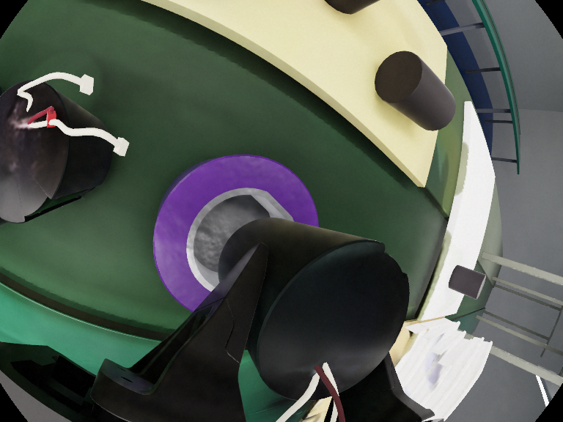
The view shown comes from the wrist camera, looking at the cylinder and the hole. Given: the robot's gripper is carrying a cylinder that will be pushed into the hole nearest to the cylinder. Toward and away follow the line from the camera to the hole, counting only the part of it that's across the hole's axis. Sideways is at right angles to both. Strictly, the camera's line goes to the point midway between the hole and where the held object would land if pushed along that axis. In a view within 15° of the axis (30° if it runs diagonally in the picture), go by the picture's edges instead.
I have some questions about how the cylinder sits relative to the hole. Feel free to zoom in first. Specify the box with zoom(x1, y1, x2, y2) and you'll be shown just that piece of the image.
zoom(160, 102, 480, 422)
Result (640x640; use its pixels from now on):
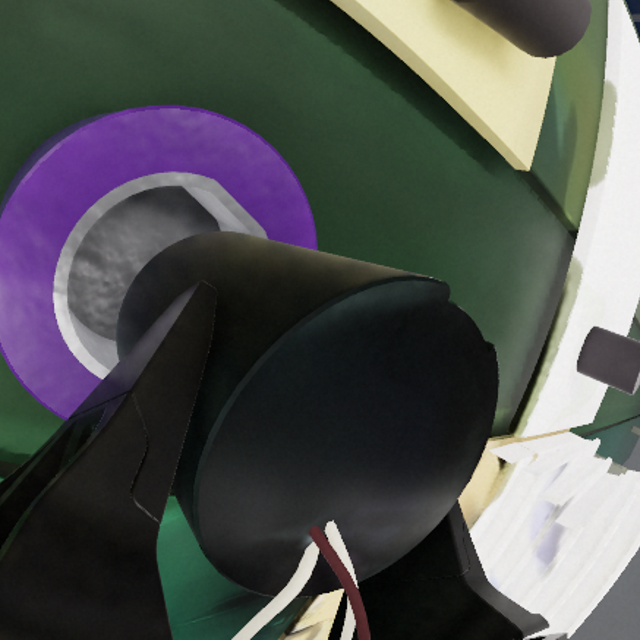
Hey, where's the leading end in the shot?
[215, 330]
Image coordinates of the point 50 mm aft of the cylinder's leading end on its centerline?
[273, 378]
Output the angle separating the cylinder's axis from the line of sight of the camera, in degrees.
25°
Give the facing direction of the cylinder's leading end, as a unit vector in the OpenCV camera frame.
[-0.38, -0.05, 0.92]
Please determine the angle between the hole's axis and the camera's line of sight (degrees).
28°
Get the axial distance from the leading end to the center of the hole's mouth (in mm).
10.2 mm
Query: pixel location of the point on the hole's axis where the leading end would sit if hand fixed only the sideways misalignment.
[181, 299]
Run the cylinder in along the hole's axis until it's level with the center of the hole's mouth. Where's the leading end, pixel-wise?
[205, 320]
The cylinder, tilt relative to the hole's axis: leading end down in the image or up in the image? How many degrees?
down, 1°
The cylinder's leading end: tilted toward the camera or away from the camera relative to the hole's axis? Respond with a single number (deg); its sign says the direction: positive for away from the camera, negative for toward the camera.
10
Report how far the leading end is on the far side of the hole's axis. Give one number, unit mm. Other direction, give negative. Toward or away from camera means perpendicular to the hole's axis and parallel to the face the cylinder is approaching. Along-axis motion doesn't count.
20.3
